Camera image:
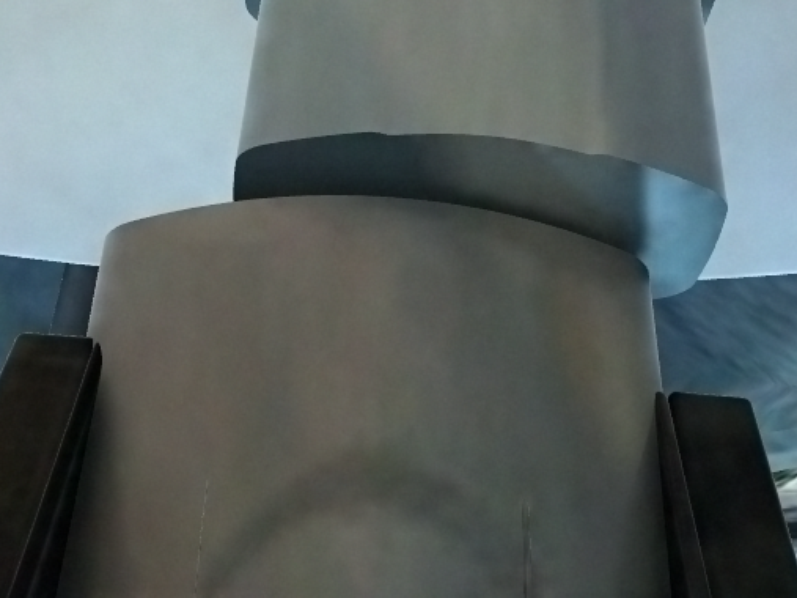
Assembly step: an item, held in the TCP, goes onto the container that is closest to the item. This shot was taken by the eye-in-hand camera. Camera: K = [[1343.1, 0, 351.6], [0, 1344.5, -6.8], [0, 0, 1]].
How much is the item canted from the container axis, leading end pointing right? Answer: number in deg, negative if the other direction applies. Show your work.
Leading end at (372,293)
20 mm back along its center line: (359,531)
If it were straight, that would be at (354,531)
The difference has a component of 5.5 px right
At about 13.37 px/mm, that's 5.5 / 13.37 = 0.4 mm
Its rear end leans asin(0.4 / 20) = 1° that way, so its leading end points left
=> -1
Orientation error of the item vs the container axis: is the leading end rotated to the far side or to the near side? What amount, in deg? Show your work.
If it were straight, the item would be seen about 60° from end-on
It's seen about 60° from end-on
Its rear end leans 60 - 60 = 0°
=> 0 degrees
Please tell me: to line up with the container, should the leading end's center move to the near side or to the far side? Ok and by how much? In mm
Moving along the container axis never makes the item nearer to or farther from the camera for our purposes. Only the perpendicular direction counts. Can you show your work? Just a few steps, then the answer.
Leading end at (372,293), container at (472,228)
Gap along the axis ≈ 2.3 mm
Pushed straight on, it lands at (374,270)
Its miss has a component of 47.7 px to the far side
Scale that way ≈ 6.36 px/mm
Offset = 47.7 / 6.36 = 7.5 mm
=> near side, 7.5 mm
